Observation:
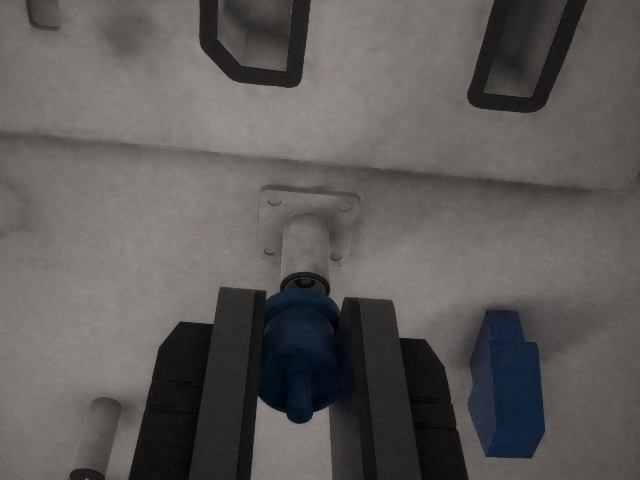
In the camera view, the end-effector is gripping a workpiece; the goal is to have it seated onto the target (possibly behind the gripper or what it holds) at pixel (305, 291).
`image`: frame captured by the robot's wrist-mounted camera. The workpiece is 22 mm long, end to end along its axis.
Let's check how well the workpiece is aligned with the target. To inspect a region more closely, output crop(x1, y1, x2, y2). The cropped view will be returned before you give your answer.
crop(120, 200, 400, 480)
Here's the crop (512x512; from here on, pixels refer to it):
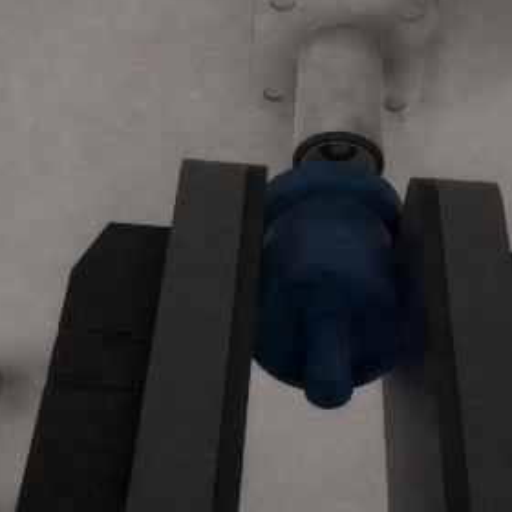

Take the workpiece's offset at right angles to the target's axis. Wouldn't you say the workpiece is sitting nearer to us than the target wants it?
No

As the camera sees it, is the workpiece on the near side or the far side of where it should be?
the far side

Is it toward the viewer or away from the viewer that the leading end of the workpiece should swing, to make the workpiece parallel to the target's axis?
Toward

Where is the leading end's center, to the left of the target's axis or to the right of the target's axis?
Left

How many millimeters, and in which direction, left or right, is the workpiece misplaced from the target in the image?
1.0 mm, left
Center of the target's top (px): (338, 166)
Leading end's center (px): (326, 222)
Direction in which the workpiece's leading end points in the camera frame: [-0.04, -0.48, 0.88]
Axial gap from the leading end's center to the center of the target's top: 0.0042 m
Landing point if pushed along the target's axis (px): (327, 188)
